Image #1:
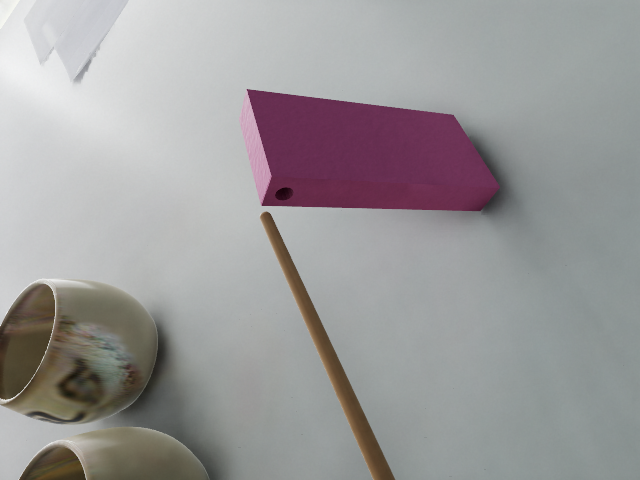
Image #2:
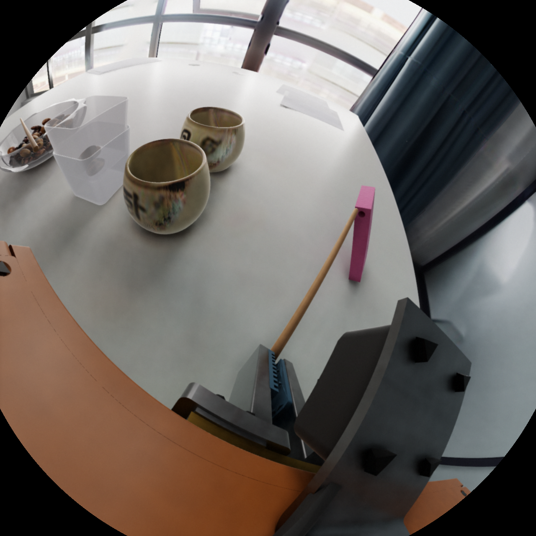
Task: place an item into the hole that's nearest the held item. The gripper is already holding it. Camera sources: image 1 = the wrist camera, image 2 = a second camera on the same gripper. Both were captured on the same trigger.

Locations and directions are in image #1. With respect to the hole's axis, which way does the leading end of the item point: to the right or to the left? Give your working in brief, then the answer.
Leading end at (263, 212)
50 mm back along its center line: (331, 363)
If it were straight, that would be at (301, 361)
The difference has a component of 28.3 px to the right
At about 3.8 px/mm, that's 28.3 / 3.8 = 7.4 mm
Its rear end leans asin(7.4 / 50) = 9° that way, so its leading end points to the left
Answer: left
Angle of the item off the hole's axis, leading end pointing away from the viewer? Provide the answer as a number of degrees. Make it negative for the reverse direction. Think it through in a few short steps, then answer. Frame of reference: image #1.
If it were straight, the item would be seen about 51° from end-on
It's seen about 65° from end-on
Its rear end leans 65 - 51 = 14° away from the viewer, so its leading end points toward the viewer
Answer: -14
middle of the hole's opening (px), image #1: (284, 194)
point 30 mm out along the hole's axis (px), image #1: (307, 272)
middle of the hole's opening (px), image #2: (361, 214)
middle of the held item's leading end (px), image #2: (356, 209)
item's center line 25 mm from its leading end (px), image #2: (345, 232)
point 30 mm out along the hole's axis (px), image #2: (355, 236)
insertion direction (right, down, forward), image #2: [0.47, -0.70, 0.54]
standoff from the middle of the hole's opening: 4.6 mm
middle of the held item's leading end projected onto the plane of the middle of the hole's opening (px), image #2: (357, 206)
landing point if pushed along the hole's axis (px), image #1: (260, 201)
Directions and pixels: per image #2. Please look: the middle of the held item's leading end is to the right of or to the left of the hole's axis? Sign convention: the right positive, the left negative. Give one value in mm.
-5.0
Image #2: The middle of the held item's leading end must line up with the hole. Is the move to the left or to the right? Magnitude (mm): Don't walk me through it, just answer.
right, 5.0 mm
